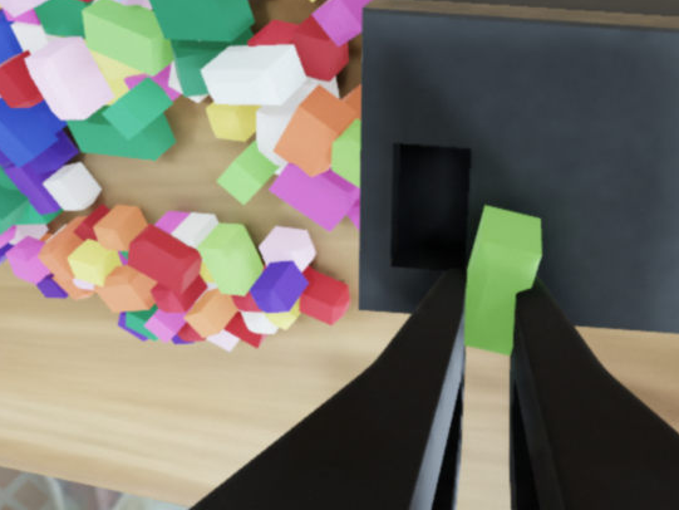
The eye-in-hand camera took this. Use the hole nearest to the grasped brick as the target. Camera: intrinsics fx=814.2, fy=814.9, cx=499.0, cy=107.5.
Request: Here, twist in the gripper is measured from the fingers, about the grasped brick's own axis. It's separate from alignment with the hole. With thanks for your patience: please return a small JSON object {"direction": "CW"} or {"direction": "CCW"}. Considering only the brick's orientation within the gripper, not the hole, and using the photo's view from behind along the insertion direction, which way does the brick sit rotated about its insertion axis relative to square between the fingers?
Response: {"direction": "CW"}
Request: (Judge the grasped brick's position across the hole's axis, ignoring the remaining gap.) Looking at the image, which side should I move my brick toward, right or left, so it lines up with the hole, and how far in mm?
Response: Left, 11 mm
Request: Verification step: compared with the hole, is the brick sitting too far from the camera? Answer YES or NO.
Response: YES
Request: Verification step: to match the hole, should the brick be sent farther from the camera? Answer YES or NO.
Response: NO
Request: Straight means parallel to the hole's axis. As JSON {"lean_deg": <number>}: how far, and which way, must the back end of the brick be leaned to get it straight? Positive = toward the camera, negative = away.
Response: {"lean_deg": 5}
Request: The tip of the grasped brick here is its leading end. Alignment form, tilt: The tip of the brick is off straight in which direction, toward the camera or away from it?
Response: The tip is off straight by 5° toward the camera.
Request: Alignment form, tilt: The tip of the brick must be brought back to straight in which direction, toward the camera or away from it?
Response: The tip must be brought back 5° away from the camera.
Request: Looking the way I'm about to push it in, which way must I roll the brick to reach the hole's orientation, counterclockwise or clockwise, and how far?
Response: Counterclockwise, 11°.
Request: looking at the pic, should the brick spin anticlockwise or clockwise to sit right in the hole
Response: anticlockwise
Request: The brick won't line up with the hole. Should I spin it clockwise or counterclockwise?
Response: Spin it 11° counterclockwise.
